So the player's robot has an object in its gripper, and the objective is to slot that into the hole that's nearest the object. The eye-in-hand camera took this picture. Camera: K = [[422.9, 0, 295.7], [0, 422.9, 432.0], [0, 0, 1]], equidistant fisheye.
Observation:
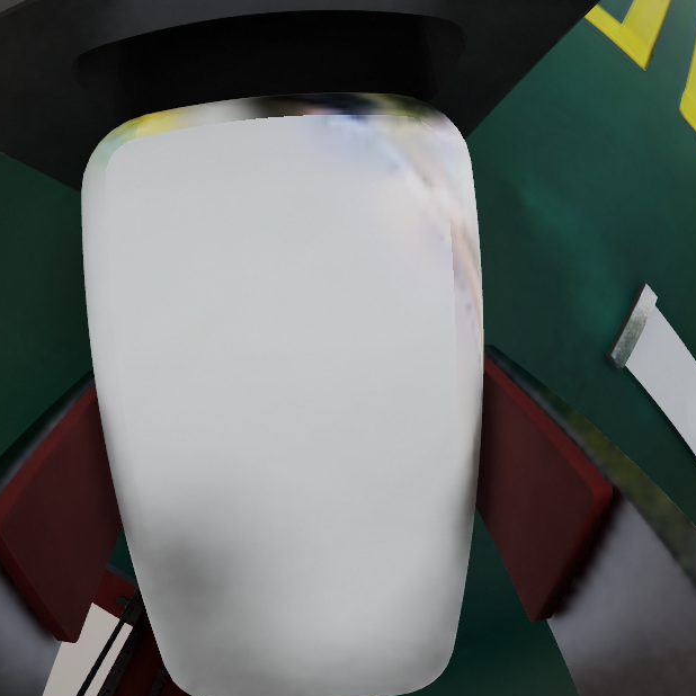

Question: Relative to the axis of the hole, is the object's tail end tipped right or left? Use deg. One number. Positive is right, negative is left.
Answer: 0

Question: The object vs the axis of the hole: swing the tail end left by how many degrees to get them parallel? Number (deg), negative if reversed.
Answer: 0

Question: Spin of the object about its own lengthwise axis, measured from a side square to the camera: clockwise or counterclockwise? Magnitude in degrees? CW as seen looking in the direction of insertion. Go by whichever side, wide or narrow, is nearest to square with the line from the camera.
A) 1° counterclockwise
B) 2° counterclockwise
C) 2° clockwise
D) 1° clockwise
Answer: B

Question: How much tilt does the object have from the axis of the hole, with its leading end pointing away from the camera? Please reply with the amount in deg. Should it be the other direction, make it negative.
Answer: -1

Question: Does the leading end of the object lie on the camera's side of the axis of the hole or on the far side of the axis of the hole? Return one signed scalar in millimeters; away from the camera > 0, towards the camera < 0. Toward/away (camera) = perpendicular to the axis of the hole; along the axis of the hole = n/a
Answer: 5.3

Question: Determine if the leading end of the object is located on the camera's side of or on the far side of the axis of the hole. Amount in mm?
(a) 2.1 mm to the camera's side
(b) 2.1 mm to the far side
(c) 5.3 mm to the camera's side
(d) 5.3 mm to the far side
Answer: d
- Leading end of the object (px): (271, 121)
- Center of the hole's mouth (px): (269, 68)
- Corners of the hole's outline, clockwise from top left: (54, 61), (480, 24), (428, 109), (127, 132)
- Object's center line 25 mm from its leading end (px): (280, 248)
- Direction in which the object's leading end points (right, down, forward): [-0.07, -0.96, -0.27]
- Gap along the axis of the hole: 9.0 mm
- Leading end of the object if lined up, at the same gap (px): (271, 108)
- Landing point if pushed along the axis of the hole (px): (269, 82)
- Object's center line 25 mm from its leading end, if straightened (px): (279, 248)
